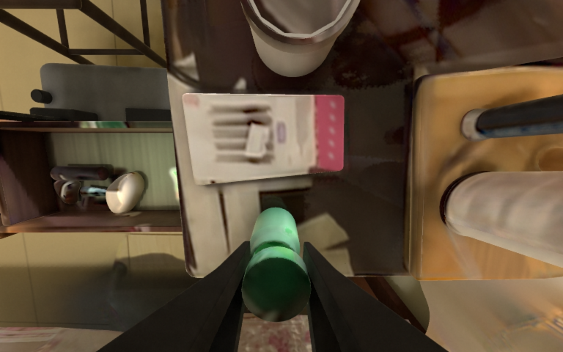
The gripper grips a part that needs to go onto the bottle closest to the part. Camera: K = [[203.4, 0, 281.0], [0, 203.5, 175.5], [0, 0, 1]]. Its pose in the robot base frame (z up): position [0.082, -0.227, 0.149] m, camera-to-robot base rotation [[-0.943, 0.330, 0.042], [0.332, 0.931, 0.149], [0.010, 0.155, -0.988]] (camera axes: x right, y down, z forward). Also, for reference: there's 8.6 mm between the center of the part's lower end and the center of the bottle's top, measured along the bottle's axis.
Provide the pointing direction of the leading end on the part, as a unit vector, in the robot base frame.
[0.03, 0.05, -1.00]
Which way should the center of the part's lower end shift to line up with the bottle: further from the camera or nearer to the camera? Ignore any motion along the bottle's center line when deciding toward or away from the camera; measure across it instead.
Nearer
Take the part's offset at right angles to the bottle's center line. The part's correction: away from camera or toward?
Toward the camera.
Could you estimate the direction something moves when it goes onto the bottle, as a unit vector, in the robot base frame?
[0.00, 0.00, -1.00]
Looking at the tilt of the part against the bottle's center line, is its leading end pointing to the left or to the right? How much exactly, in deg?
1° left
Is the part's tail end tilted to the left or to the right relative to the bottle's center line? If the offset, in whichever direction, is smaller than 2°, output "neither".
neither
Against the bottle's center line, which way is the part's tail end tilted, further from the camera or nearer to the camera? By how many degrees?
3° nearer
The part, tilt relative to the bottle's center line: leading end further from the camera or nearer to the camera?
Further
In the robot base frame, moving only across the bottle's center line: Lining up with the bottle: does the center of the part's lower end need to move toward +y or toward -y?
-y
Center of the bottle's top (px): x=273, y=262
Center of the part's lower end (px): x=276, y=275
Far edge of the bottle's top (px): x=272, y=284
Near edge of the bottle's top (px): x=274, y=239
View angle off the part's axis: 32°
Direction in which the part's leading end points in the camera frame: [-0.02, -0.10, 0.99]
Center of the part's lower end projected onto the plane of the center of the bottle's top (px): x=276, y=265
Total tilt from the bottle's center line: 3°
